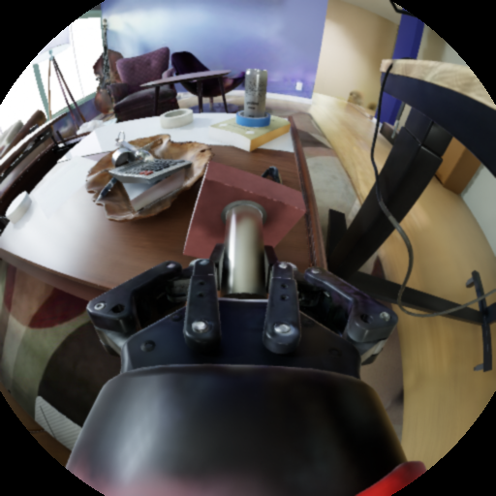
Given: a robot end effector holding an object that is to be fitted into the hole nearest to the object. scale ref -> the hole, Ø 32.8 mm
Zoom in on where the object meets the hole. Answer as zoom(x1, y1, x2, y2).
zoom(190, 190, 350, 350)
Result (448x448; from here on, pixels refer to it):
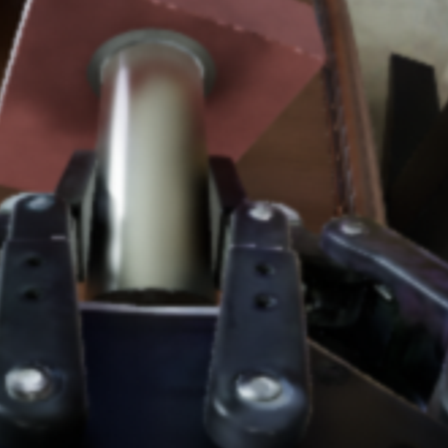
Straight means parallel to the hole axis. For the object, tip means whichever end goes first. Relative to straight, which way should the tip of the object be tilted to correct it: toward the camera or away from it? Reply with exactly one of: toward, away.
toward
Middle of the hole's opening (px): (151, 76)
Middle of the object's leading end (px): (152, 80)
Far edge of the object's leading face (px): (152, 114)
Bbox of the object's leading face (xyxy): [102, 42, 202, 114]
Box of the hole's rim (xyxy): [100, 39, 203, 109]
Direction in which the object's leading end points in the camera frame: [-0.01, -0.80, 0.60]
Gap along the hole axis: 2 mm
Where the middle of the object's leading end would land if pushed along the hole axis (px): (152, 76)
